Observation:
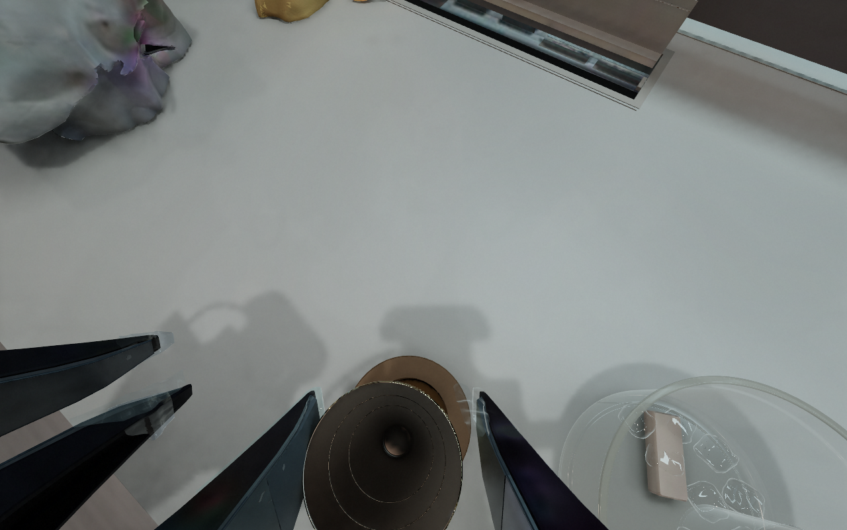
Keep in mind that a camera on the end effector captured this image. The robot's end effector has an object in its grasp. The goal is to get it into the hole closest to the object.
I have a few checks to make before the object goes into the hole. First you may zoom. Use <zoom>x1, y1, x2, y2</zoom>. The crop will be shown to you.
<zoom>300, 330, 490, 520</zoom>
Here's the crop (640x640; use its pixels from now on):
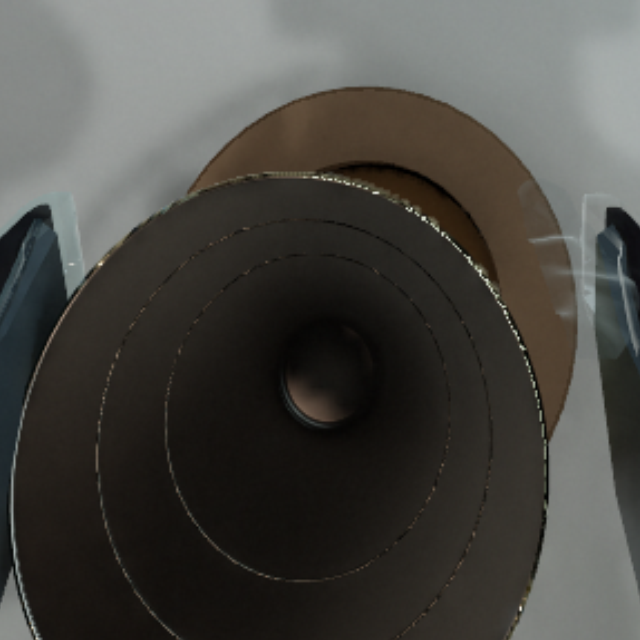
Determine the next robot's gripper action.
Move the object 1 mm up in the image. Then slide it straight in.
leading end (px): [363, 313]
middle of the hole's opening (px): [362, 308]
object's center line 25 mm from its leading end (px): [355, 327]
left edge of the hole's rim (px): [223, 308]
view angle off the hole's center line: 6.1 deg
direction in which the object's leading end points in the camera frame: [0.01, 0.37, 0.93]
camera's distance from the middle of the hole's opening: 22.6 cm
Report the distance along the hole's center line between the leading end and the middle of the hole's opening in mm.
Can't tell exactly from nearly end-on: probably 0 to 14 mm. A side view would settle it.
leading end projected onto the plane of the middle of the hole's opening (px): [364, 313]
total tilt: 0.6 deg
